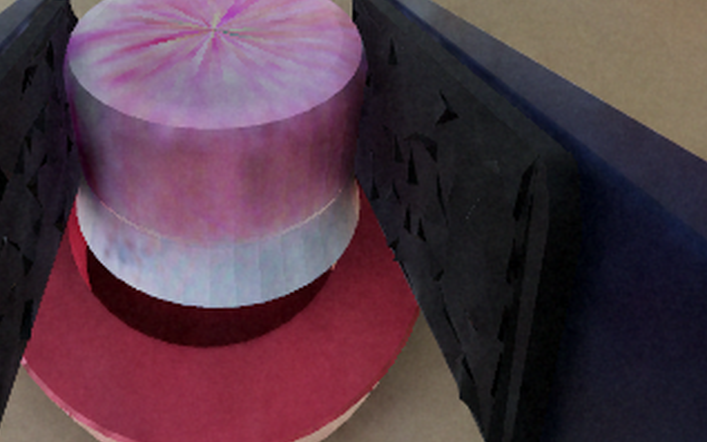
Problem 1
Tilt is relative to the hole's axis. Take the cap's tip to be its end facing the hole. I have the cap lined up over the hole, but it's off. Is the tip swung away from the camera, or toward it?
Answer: Toward the camera.
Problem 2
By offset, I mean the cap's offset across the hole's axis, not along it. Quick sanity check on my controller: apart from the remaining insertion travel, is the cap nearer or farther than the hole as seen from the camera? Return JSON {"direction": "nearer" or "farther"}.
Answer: {"direction": "nearer"}
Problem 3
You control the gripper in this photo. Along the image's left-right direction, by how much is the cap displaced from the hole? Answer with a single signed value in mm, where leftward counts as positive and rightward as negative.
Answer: -1.8 mm
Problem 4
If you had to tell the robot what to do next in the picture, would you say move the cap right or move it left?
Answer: I'd say move it left.
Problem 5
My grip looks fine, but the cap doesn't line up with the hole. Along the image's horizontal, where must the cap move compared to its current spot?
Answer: To the left of it.
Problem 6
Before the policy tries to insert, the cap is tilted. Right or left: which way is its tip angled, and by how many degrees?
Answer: Left, 2 degrees
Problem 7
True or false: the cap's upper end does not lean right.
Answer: false
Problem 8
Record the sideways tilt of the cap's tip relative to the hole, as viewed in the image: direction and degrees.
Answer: Left, 2°
